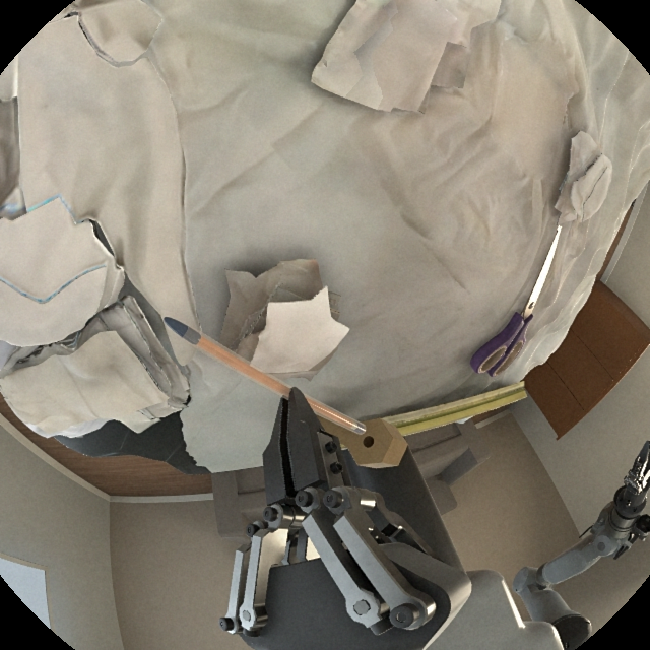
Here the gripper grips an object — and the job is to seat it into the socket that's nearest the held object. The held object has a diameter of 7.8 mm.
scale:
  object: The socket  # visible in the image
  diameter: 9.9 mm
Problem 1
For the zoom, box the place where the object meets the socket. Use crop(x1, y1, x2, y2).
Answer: crop(320, 390, 430, 500)
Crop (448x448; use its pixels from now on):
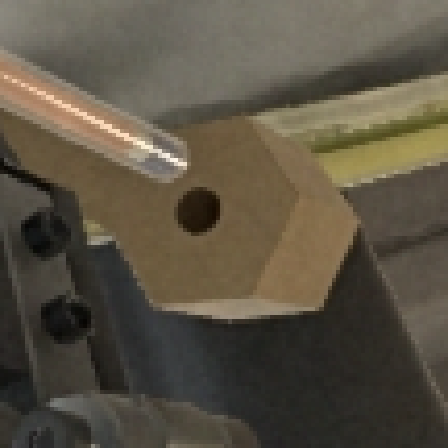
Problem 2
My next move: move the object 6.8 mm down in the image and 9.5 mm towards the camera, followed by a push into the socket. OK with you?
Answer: Not yet. That move goes the wrong way. Swing the object's back end 2 degrees down in the image and 8 degrees towards the camera, pivoting on its leading end. Shift the object 6.8 mm down in the image and 9.5 mm away from the camera. Then slide it straight in.
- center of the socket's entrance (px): (198, 211)
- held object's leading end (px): (171, 161)
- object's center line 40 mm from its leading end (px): (15, 85)
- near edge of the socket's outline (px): (219, 219)
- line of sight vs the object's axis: 39 degrees
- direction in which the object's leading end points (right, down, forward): [0.65, 0.52, 0.55]
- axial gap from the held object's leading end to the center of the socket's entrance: 33.1 mm
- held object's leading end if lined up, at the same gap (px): (112, 181)
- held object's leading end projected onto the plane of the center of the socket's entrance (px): (251, 193)
